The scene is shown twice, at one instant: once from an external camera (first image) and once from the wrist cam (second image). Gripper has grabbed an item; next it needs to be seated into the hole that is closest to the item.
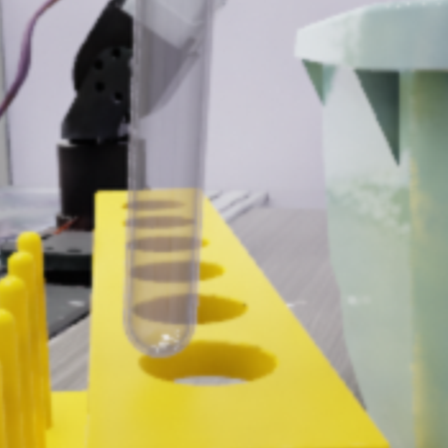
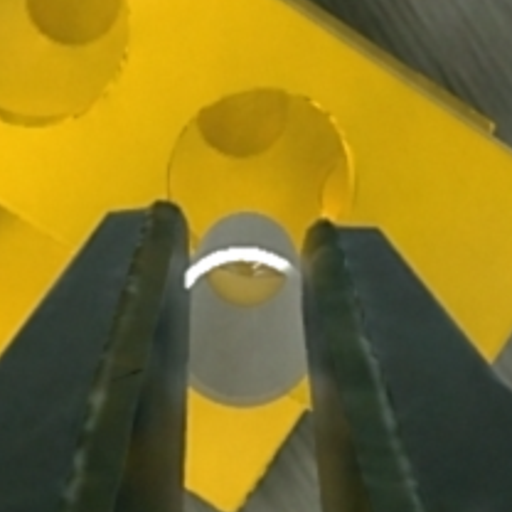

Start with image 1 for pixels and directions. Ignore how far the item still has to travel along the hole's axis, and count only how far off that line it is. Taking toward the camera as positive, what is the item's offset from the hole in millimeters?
3.9 mm
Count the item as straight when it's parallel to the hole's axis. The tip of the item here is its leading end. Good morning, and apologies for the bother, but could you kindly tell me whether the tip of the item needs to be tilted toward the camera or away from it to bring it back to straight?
Away
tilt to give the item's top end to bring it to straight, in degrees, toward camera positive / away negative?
+5.9°
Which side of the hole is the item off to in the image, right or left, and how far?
Left, 7.9 mm
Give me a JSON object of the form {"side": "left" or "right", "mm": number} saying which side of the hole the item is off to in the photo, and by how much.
{"side": "left", "mm": 7.9}
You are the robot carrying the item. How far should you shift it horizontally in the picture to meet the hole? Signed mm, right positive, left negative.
+7.9 mm
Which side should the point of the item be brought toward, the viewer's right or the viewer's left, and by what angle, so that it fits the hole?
The viewer's right, 4.0°
